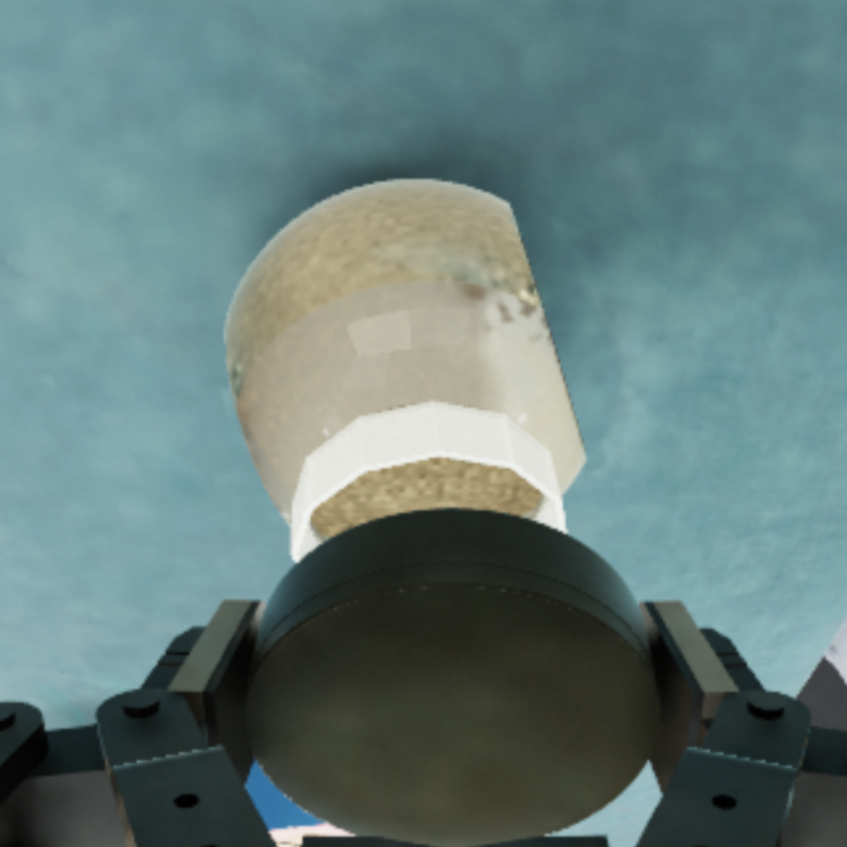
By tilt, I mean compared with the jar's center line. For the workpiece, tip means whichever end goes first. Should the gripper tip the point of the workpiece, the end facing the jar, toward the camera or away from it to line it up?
Toward the camera
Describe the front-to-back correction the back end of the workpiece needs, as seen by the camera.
Leaning away from the camera
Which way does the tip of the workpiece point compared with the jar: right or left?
Right
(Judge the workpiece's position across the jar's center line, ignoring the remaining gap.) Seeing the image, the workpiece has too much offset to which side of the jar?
The right
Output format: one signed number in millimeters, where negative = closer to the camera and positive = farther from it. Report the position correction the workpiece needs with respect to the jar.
18
